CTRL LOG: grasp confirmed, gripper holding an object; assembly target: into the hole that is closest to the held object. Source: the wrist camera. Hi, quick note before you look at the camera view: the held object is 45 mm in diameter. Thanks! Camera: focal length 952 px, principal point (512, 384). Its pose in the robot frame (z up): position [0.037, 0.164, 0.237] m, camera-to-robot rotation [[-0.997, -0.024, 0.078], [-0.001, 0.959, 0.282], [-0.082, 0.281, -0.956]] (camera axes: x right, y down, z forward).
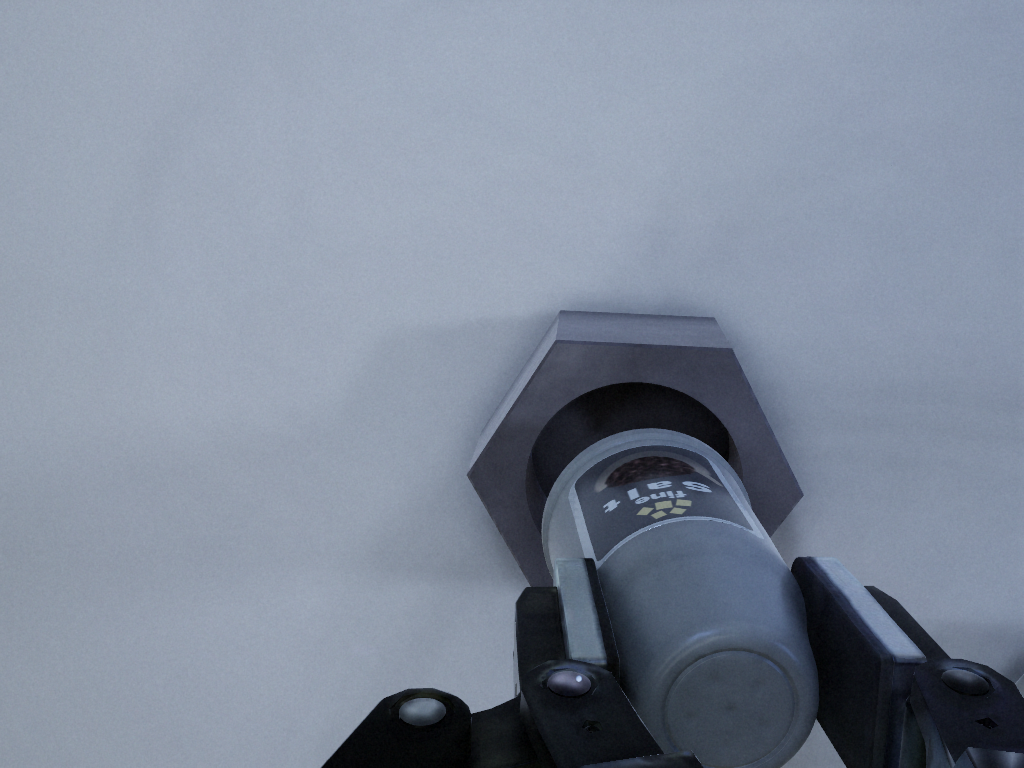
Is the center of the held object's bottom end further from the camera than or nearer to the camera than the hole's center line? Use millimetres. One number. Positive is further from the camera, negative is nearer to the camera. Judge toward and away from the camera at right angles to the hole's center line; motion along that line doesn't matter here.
4
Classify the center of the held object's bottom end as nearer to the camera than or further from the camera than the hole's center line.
further
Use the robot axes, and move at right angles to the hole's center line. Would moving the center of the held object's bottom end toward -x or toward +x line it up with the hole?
+x
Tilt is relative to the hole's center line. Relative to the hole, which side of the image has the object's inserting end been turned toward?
Left
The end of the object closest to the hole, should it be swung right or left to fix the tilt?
It should be swung right.
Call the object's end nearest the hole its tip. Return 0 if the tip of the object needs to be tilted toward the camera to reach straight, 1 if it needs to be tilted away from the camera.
0
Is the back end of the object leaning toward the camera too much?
Yes
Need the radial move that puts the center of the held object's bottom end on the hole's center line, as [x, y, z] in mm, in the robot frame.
[2.0, -3.7, 0.0]
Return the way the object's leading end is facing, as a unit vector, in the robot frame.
[0.12, 0.05, -0.99]
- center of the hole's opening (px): (633, 486)
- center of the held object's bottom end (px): (644, 526)
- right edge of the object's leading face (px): (747, 511)
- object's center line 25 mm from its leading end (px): (667, 575)
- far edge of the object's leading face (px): (655, 619)
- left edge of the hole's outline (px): (526, 496)
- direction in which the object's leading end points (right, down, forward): [-0.04, -0.23, 0.97]
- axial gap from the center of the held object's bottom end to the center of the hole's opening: 14 mm
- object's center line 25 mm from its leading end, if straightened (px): (651, 581)
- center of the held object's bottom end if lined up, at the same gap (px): (635, 510)
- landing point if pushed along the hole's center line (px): (641, 501)
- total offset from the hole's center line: 4 mm
